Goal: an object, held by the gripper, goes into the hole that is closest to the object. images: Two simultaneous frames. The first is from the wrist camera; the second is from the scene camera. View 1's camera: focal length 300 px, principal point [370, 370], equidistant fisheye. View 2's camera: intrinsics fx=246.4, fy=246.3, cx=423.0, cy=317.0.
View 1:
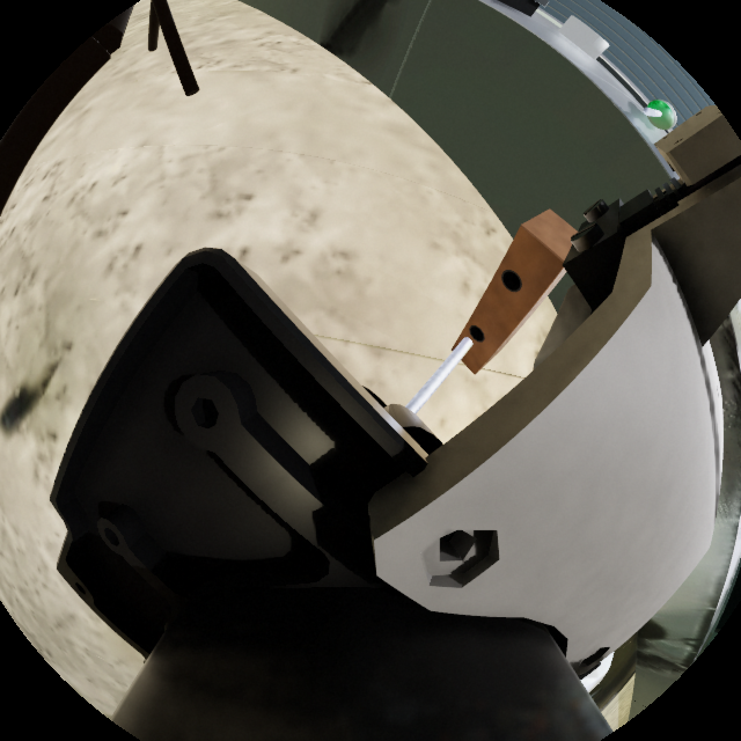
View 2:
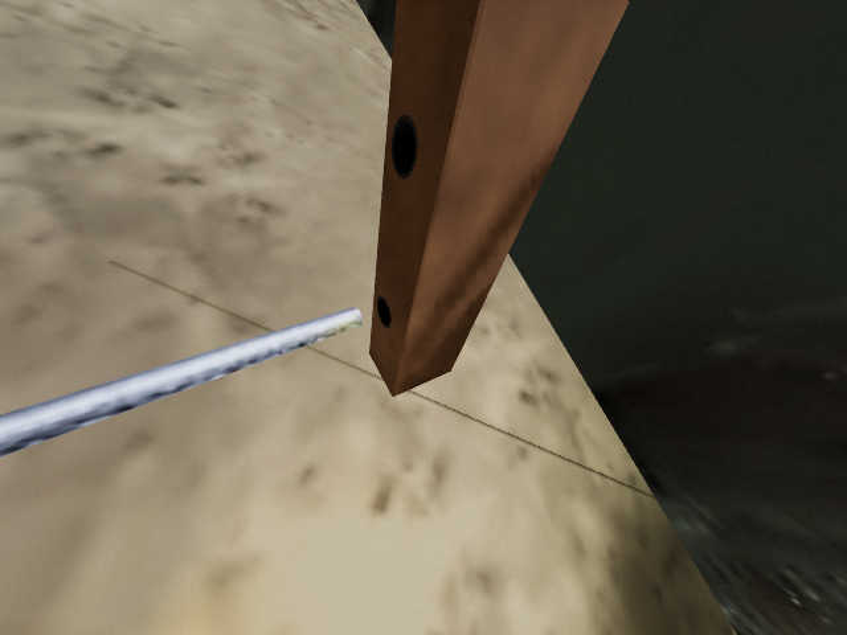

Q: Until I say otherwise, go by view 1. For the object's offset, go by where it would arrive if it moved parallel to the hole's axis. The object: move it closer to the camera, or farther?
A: Farther

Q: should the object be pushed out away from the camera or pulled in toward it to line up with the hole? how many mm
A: pushed out away from the camera, 1.5 mm

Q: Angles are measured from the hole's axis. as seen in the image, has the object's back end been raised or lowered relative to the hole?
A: it's been lowered.

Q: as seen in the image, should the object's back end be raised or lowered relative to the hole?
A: it should be raised.

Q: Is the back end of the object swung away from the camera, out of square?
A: No

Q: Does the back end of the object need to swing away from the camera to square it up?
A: Yes
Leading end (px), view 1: [468, 341]
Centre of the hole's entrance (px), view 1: [476, 333]
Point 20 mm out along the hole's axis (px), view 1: [453, 353]
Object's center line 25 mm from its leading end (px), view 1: [443, 372]
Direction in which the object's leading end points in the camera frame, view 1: [0.66, -0.65, 0.38]
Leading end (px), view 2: [358, 316]
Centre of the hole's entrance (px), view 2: [383, 312]
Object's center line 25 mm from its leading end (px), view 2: [266, 347]
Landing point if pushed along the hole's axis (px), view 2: [384, 309]
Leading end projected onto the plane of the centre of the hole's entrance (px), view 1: [478, 332]
